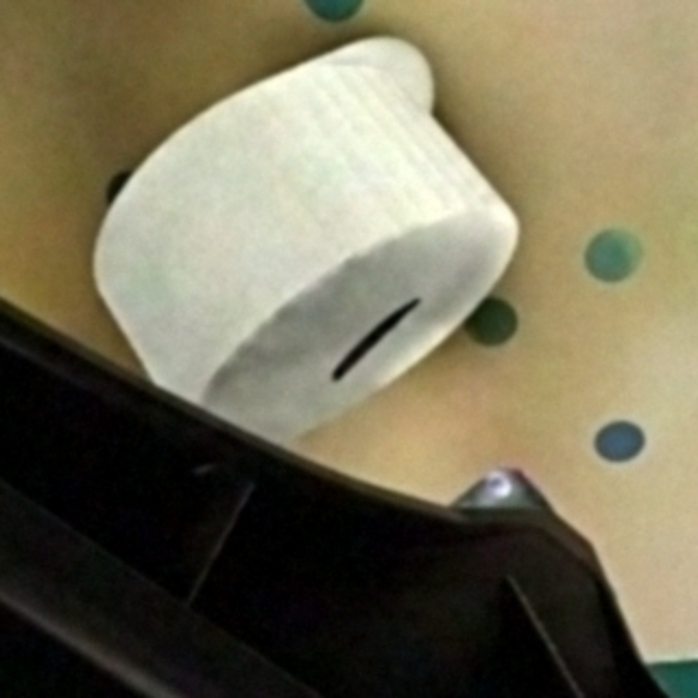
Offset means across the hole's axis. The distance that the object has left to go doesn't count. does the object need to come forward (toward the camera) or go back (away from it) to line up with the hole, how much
forward, 3.7 mm
